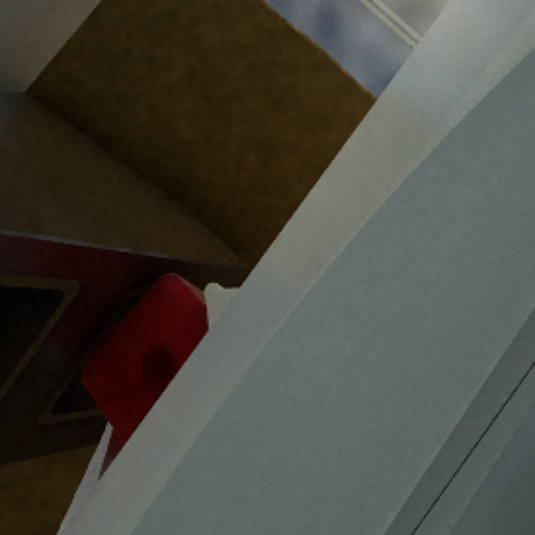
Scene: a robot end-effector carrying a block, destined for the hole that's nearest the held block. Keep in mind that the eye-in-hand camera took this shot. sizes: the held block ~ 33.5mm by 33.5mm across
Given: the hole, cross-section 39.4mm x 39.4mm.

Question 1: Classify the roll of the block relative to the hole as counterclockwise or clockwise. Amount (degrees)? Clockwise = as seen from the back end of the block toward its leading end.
clockwise, 13°
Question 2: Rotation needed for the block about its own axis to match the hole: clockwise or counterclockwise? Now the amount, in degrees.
counterclockwise, 13°
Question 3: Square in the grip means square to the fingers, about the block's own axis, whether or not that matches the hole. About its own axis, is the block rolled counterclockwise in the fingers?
no
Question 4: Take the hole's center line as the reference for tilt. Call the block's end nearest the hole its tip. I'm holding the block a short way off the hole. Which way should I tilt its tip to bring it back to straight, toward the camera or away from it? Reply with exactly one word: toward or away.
toward
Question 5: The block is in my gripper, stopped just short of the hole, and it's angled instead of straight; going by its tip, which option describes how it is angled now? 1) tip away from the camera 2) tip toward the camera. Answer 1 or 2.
1
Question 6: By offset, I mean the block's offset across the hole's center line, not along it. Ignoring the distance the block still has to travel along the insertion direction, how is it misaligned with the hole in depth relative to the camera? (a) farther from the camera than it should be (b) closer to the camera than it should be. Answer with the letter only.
b
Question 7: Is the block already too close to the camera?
Yes
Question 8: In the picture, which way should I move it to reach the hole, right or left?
left
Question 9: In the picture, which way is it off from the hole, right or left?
right
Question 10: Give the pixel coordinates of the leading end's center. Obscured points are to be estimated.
x=154, y=335
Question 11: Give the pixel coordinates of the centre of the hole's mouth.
x=136, y=353
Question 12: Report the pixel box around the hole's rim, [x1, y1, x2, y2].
[45, 294, 213, 416]
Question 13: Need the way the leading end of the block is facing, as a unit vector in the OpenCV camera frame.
[-0.59, -0.46, 0.67]
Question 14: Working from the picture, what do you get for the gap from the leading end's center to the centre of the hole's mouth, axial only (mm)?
5 mm
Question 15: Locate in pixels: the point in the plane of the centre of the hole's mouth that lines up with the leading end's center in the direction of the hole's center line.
x=142, y=322
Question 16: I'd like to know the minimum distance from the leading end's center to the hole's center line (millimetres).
13 mm
